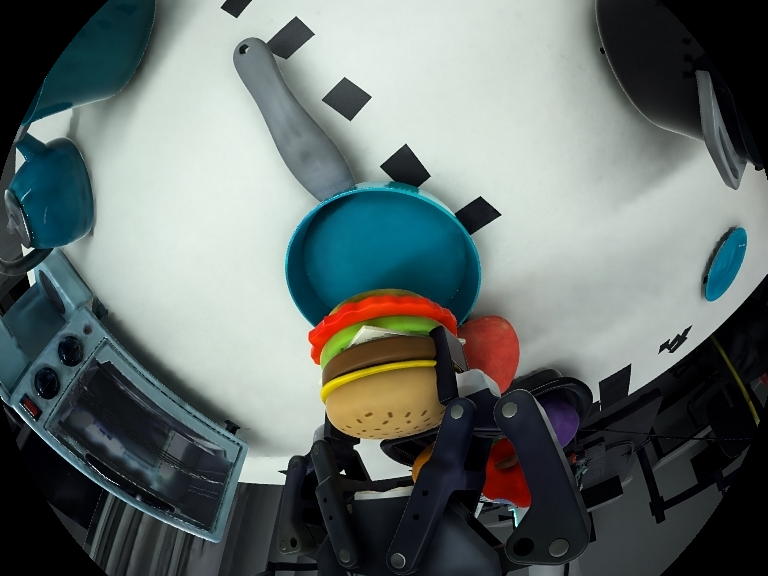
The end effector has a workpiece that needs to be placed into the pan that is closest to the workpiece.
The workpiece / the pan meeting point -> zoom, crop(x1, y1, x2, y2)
crop(120, 80, 590, 550)
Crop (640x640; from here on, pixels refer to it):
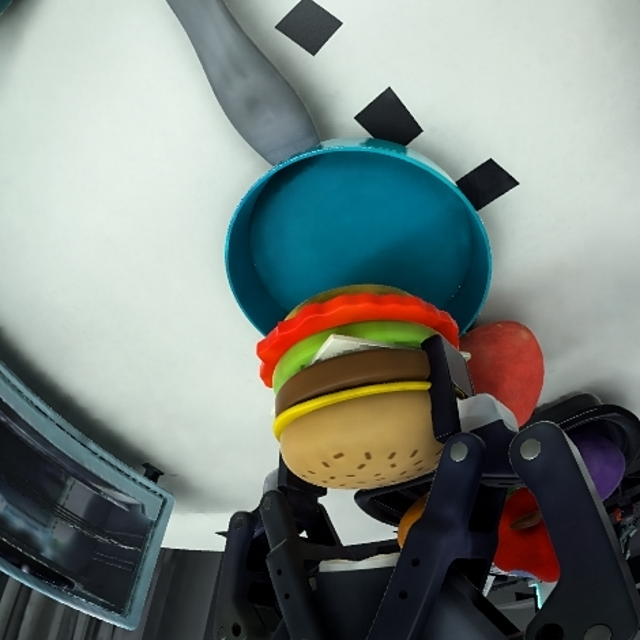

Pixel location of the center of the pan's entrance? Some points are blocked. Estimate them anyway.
[354, 282]

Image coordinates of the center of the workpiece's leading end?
[354, 328]

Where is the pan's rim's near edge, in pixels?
[370, 151]

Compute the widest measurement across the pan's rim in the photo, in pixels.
260

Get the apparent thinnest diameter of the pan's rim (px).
218

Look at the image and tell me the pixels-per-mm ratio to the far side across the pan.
1.9

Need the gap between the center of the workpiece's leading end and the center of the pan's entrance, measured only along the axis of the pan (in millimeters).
11

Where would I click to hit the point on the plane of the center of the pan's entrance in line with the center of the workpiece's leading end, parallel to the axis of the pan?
[356, 311]

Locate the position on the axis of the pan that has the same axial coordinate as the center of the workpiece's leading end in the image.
[352, 298]

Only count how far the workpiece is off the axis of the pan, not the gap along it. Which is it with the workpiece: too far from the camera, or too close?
Too far from the camera, 16 mm.

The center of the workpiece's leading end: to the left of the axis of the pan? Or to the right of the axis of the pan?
right

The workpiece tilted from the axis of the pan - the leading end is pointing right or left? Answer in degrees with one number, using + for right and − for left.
-14

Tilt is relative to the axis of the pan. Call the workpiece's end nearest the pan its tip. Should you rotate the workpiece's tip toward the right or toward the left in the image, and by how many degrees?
Toward the right, 14°

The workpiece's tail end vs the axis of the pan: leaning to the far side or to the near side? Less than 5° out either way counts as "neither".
far side
